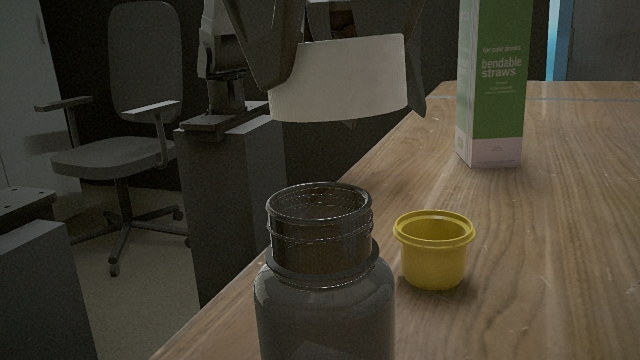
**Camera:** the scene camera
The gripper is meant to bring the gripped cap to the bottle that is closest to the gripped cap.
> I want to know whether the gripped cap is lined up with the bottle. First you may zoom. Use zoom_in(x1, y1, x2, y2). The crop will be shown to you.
zoom_in(170, 10, 490, 330)
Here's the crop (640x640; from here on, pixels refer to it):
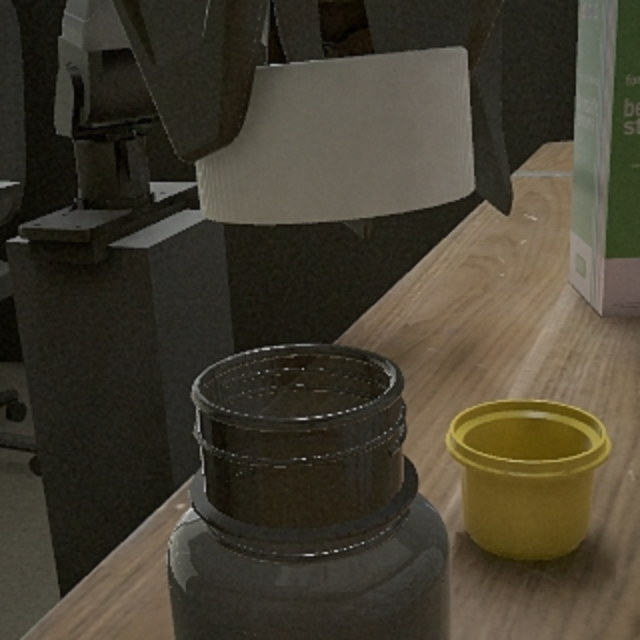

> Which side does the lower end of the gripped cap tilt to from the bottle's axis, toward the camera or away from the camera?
toward

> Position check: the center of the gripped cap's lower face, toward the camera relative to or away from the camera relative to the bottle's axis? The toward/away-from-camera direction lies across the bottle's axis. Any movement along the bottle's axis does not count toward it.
toward

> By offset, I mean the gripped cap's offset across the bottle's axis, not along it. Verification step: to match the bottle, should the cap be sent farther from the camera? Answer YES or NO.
YES

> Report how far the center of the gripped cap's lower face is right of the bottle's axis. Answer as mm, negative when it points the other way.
7

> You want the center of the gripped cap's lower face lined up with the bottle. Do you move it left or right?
left

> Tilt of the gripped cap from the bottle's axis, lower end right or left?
right

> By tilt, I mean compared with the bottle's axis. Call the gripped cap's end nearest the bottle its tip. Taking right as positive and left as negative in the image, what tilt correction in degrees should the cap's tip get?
-2.4°
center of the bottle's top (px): (297, 377)
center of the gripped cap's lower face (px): (337, 199)
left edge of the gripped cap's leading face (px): (202, 212)
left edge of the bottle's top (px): (190, 383)
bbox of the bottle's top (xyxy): [191, 341, 404, 421]
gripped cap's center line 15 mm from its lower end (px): (327, 87)
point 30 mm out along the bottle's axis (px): (285, 185)
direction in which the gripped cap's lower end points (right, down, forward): [0.10, 0.96, 0.27]
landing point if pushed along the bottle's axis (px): (345, 398)
